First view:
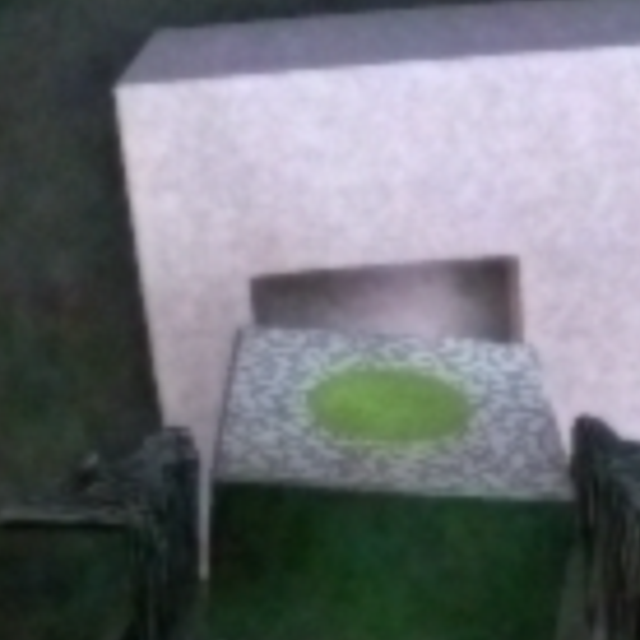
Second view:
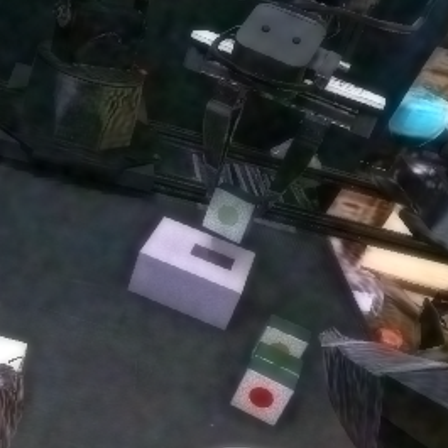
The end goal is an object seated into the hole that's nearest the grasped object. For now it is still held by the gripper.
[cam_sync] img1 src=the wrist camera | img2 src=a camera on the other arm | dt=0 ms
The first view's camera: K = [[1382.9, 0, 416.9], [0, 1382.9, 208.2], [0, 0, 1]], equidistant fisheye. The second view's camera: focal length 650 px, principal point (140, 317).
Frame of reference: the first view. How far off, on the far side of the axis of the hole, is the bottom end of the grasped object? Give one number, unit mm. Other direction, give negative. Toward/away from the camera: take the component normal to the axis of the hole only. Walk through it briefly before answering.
The first view: leading end at (380, 406), hole at (389, 339)
The second view: leading end at (224, 231), hole at (212, 256)
Let g be the gap along the axis, d the offset away from the first view's camera, and s the offset to the right in the first view
s ≈ -1.6 mm
In the first view it looks 8.5 mm out along the axis: 0.41 g + 0.91 d + 0.01 s = 8.5
In the second view it looks 24.0 mm out along the axis: 0.89 g + 0.46 d + 0.04 s = 24.0
Solving: g = 28.9 mm, d = -3.7 mm
=> -3.7

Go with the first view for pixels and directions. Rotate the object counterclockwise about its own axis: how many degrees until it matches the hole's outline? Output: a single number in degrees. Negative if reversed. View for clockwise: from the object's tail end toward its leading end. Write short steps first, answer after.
Across its leading end, its midline runs from (234, 396) to (524, 414)
Matched to the hole, that would run from (235, 416) to (525, 394)
So it's rolled about 9° clockwise
=> 9

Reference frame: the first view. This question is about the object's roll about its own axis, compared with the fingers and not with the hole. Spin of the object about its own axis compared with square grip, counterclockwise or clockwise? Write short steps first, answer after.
Across its leading end, its midline runs from (234, 396) to (524, 414)
Square in the fingers, that would run from (234, 405) to (525, 405)
So it's rolled about 4° clockwise
=> clockwise

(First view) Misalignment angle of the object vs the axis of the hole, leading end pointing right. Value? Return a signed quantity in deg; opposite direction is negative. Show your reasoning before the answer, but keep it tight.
Leading end at (380, 406)
30 mm back along its center line: (383, 535)
If it were straight, that would be at (383, 531)
The difference has a component of 0.5 px right
At about 9.3 px/mm, that's 0.5 / 9.3 = 0.1 mm
Its tail end leans asin(0.1 / 30) = 0° that way
=> 0
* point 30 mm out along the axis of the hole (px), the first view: (393, 434)
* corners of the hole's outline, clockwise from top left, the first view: (247, 274), (519, 253), (526, 400), (265, 420)
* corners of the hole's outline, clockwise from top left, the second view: (195, 243), (235, 259), (230, 270), (189, 254)
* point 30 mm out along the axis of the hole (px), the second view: (223, 228)
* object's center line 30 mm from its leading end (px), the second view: (236, 201)
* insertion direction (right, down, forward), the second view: [-0.27, 0.78, 0.57]
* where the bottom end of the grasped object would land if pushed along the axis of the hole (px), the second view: (213, 259)
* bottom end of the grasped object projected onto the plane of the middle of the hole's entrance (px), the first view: (378, 317)
